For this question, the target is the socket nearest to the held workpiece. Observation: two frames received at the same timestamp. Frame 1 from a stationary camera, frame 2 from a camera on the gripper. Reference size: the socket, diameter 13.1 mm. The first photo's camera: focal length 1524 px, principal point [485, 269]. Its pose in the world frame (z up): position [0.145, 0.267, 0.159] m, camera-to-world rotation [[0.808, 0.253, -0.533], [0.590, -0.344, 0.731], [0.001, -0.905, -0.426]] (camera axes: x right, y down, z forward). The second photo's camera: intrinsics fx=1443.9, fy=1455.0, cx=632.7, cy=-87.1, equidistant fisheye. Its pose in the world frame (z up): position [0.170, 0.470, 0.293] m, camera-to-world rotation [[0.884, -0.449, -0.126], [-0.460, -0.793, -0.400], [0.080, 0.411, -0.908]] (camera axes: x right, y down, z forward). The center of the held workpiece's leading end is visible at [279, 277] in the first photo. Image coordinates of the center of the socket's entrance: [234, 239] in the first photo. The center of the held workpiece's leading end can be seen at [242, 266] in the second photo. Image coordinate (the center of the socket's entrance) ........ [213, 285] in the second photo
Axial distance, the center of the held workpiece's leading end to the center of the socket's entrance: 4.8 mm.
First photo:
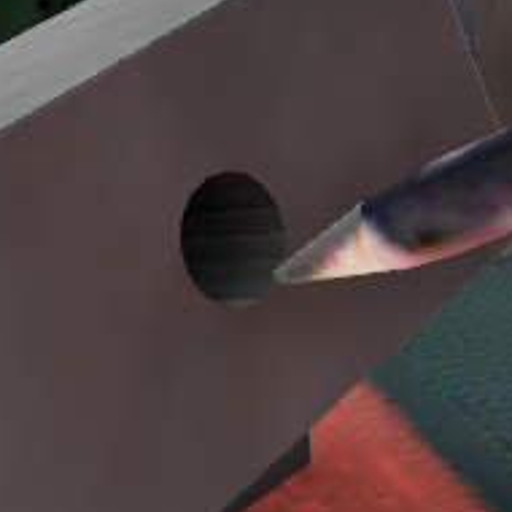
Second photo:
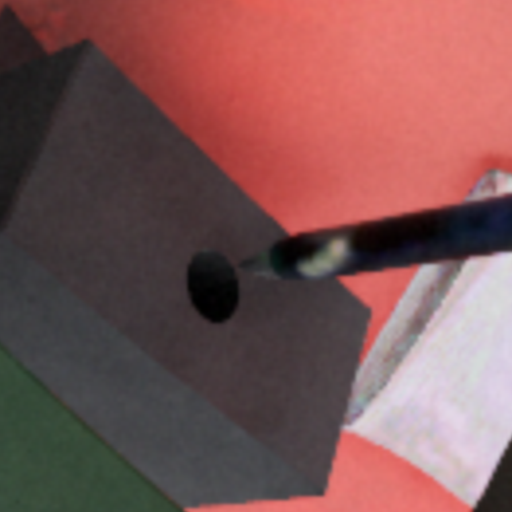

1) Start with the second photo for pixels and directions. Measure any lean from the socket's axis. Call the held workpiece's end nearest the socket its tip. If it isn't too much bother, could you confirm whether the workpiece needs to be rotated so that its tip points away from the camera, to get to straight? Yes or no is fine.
No
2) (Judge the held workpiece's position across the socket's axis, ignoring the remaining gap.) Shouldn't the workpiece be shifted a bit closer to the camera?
Yes
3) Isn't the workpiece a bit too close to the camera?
No
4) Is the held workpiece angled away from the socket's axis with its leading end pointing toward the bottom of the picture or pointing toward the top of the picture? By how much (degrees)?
Up, 3°
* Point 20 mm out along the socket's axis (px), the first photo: [389, 228]
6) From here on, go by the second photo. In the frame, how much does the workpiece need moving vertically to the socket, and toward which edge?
2 mm, toward the bottom edge
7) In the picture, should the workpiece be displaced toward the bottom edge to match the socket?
Yes
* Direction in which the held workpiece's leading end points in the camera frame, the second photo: [-0.74, 0.26, 0.62]
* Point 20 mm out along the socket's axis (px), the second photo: [299, 266]
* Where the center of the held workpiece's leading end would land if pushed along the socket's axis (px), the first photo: [245, 278]
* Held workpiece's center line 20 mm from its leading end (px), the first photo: [439, 209]
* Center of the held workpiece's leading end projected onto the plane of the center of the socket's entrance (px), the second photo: [222, 270]
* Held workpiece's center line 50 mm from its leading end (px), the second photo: [427, 236]
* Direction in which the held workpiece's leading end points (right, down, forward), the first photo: [-0.76, 0.29, 0.59]
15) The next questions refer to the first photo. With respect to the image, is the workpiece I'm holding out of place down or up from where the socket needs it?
down
